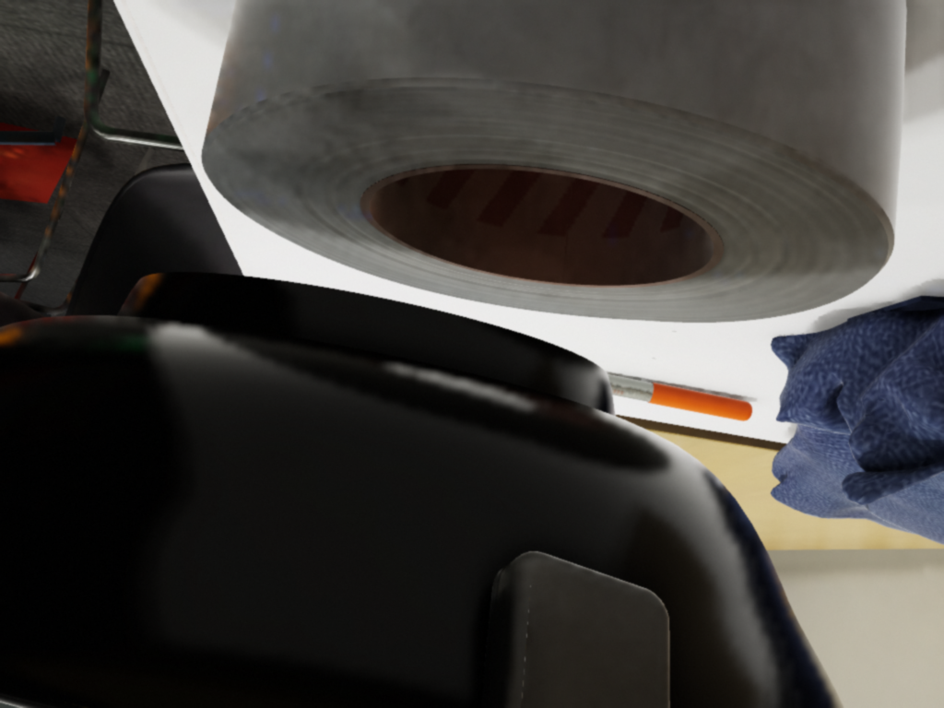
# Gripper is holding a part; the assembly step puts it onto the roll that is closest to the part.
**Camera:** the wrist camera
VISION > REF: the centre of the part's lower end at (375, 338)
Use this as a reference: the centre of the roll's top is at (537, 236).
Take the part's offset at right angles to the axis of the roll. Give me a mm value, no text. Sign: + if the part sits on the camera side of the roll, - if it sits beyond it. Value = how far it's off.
11.1
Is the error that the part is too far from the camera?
No
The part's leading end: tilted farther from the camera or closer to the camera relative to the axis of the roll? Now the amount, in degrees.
2.3° closer
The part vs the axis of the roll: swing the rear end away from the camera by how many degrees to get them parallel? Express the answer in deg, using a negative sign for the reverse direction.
-2.3
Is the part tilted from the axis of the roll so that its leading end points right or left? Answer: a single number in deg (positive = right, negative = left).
1.8
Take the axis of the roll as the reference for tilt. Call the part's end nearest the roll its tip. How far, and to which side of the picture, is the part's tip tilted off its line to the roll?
1.8° to the right
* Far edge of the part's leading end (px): (384, 368)
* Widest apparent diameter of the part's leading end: 485 px
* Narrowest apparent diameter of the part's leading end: 72 px
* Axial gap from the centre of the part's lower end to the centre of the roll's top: 30.5 mm
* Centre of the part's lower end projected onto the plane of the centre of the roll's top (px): (401, 197)
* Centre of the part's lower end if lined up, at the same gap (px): (516, 371)
